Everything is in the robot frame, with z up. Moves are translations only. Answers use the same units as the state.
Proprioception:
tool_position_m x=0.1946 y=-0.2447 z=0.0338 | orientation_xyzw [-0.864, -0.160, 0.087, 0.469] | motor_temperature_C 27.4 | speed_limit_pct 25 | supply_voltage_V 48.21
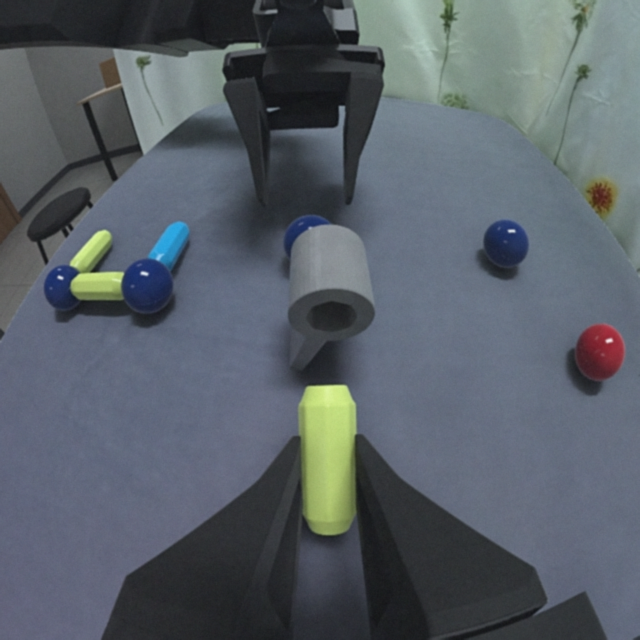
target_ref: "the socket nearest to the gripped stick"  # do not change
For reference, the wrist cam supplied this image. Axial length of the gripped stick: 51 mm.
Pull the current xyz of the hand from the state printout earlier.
x=0.1946 y=-0.2447 z=0.0338
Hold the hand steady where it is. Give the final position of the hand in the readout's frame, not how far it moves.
x=0.1946 y=-0.2447 z=0.0338
